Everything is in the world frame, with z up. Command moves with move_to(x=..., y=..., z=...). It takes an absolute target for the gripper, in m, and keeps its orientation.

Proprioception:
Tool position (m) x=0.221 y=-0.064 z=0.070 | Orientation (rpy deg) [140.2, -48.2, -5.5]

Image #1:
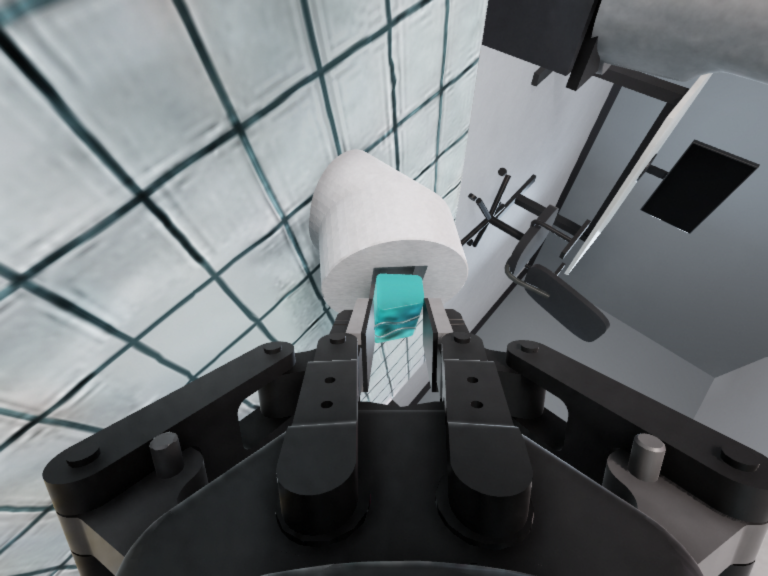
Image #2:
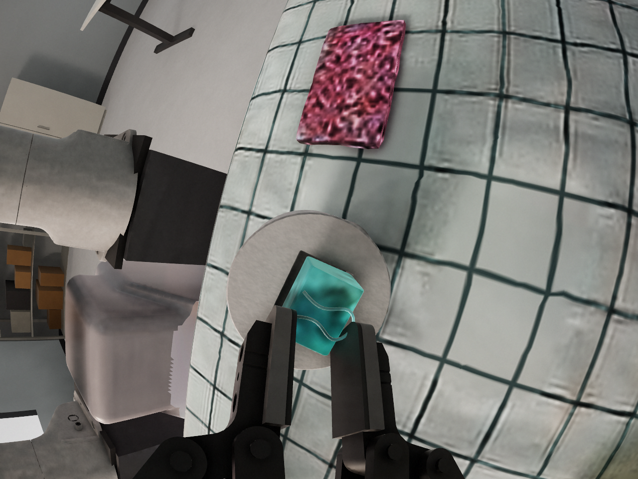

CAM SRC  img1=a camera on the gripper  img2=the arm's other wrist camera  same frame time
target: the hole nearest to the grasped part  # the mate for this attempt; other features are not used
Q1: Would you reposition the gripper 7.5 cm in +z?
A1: move_to(x=0.221, y=-0.064, z=0.145)
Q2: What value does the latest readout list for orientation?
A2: [140.2, -48.2, -5.5]
